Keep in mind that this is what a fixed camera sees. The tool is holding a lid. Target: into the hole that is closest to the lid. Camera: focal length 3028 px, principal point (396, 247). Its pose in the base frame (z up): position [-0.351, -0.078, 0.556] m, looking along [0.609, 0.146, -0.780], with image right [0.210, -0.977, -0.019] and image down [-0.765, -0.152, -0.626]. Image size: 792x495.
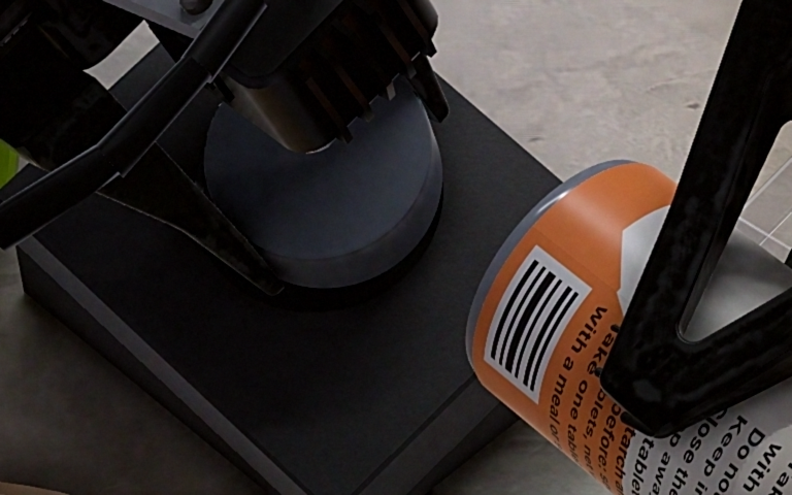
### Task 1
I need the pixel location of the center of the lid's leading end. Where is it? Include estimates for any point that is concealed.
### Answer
(329, 180)

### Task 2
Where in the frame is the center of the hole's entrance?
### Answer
(317, 193)

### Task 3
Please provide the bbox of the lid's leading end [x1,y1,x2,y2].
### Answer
[218, 75, 442, 288]

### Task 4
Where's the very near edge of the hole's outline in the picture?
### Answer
(346, 307)

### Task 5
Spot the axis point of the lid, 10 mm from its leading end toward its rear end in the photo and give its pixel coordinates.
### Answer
(322, 164)

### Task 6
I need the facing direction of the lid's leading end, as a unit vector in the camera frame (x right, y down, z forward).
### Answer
[0.13, 0.33, 0.94]

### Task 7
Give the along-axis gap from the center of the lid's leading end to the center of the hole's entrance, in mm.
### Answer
8.2

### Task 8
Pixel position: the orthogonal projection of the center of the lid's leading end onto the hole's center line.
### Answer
(313, 179)

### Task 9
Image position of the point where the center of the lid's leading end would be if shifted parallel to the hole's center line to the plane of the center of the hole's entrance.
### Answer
(333, 195)

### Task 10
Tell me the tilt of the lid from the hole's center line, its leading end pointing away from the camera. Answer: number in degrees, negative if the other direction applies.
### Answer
+2

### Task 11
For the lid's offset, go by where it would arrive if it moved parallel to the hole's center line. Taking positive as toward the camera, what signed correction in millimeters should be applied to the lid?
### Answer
-1.3 mm

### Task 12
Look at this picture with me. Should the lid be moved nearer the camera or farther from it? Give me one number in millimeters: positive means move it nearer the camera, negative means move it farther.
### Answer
-1.3 mm

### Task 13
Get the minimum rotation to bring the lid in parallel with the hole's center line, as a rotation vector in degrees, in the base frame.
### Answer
[2, 3, 1]

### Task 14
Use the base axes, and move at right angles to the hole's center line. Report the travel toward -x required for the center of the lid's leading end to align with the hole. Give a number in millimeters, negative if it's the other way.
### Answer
+0.2

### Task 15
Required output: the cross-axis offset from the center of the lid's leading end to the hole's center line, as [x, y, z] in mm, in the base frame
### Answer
[-0.2, 3.5, -0.1]

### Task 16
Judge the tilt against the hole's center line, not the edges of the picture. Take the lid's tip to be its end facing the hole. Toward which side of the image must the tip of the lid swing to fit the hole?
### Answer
Left

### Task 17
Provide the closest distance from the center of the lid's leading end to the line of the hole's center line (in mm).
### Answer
3.5
